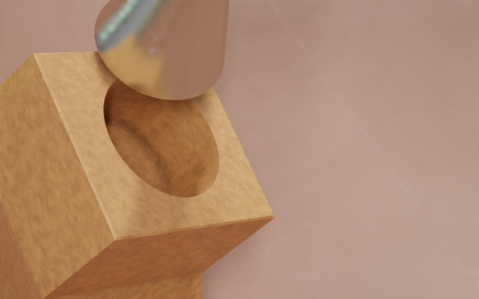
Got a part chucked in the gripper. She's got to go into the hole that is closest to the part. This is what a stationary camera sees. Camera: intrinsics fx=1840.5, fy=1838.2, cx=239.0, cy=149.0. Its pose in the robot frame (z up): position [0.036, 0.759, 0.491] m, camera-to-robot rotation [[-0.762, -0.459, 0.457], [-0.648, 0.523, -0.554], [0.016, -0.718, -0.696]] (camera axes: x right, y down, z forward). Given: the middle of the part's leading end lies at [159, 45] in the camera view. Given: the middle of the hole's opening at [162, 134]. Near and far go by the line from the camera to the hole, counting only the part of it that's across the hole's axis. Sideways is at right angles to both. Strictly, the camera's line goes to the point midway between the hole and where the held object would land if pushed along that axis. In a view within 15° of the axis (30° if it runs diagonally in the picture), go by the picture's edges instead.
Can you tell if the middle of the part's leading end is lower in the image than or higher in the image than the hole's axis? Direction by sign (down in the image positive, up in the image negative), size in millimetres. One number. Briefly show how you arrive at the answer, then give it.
Leading end at [159, 45], hole at [162, 134]
Gap along the axis ≈ 8.9 mm
Pushed straight in, it lands at [143, 59]
Its miss has a component of 68.9 px up in the image
Scale that way ≈ 3.15 px/mm
Offset = 68.9 / 3.15 = 21.9 mm
Answer: -21.9
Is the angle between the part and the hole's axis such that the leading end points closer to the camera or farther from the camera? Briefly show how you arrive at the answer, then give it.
Leading end at [159, 45]
10 mm back along its center line: [169, 26]
If it were straight, that would be at [178, 28]
The difference has a component of 4.3 px closer to the camera
At about 1.9 px/mm, that's 4.3 / 1.9 = 2.3 mm
Its back end leans asin(2.3 / 10) = 13° that way, so its leading end points farther from the camera
Answer: farther
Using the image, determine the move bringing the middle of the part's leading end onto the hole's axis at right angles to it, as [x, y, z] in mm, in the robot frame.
[-22.2, 15.6, -8.2]
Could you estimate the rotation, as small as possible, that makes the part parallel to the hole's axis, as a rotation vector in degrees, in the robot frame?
[14, -12, 4]
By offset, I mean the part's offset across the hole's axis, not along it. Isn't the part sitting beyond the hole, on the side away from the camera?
Yes
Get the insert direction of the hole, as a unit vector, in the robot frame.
[0.52, 0.32, -0.79]
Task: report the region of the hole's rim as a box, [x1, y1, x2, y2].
[103, 73, 219, 196]
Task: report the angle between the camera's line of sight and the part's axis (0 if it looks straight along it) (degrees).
42 degrees
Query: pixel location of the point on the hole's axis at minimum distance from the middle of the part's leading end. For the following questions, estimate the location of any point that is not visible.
[179, 120]
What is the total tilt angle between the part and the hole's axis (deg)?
19 degrees
